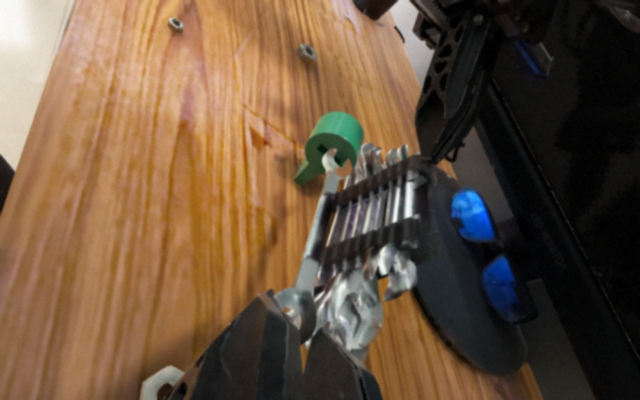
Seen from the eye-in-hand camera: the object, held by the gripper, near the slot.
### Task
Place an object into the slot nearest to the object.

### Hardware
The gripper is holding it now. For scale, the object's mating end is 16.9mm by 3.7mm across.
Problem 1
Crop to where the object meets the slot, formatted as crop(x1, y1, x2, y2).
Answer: crop(250, 70, 430, 250)
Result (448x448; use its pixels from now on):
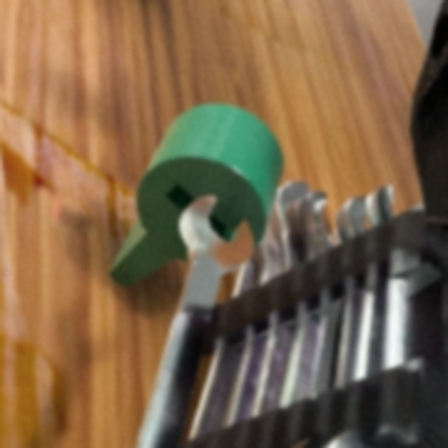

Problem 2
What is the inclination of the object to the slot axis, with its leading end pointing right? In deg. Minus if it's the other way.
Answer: -3

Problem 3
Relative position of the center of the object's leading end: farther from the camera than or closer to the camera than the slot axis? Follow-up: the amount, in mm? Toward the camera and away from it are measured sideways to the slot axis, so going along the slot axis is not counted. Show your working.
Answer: Leading end at (224, 211), slot at (199, 214)
Gap along the axis ≈ 8.1 mm
Pushed straight in, it lands at (232, 191)
Its miss has a component of 34.1 px closer to the camera
Scale that way ≈ 3.45 px/mm
Offset = 34.1 / 3.45 = 9.9 mm
Final answer: Closer, 9.9 mm
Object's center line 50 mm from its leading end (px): (172, 388)
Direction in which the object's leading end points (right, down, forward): [0.23, -0.72, 0.65]
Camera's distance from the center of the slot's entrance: 18.0 cm
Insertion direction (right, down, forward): [0.27, -0.69, 0.68]
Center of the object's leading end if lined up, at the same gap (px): (191, 235)
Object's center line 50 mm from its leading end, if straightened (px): (162, 379)
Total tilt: 3°
